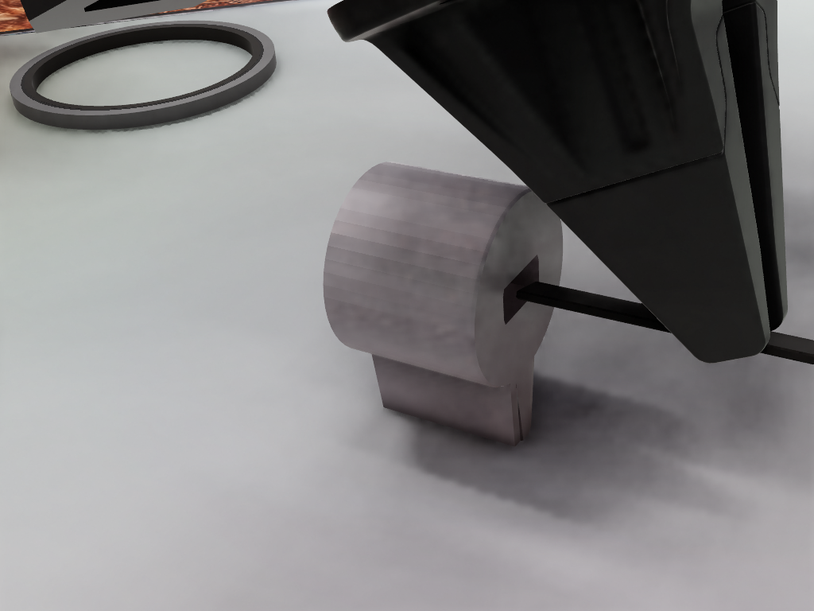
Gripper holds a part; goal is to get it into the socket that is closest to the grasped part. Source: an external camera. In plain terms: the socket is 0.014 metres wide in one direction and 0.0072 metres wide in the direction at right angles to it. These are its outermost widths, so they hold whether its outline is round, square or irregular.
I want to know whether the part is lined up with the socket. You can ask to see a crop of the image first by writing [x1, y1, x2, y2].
[450, 150, 730, 430]
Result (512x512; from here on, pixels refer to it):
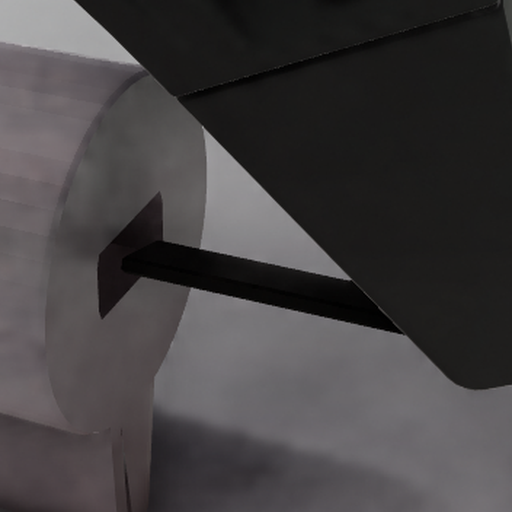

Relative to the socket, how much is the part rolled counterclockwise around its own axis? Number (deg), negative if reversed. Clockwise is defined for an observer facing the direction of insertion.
-18

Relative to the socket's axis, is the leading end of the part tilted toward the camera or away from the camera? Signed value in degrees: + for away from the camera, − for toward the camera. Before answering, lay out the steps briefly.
Leading end at (138, 255)
20 mm back along its center line: (339, 299)
If it were straight, that would be at (338, 300)
The difference has a component of 1.6 px away from the camera
At about 3.31 px/mm, that's 1.6 / 3.31 = 0.5 mm
Its back end leans asin(0.5 / 20) = 1° that way, so its leading end points toward the camera
Final answer: -1
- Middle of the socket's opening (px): (131, 254)
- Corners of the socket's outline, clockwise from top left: (162, 188), (163, 252), (99, 322), (96, 257)
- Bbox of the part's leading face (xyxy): [119, 238, 156, 272]
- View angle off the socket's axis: 67°
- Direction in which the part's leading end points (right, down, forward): [-0.87, -0.21, 0.45]

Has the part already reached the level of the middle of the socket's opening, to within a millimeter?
Yes
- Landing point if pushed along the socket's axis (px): (130, 253)
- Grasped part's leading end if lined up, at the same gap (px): (138, 256)
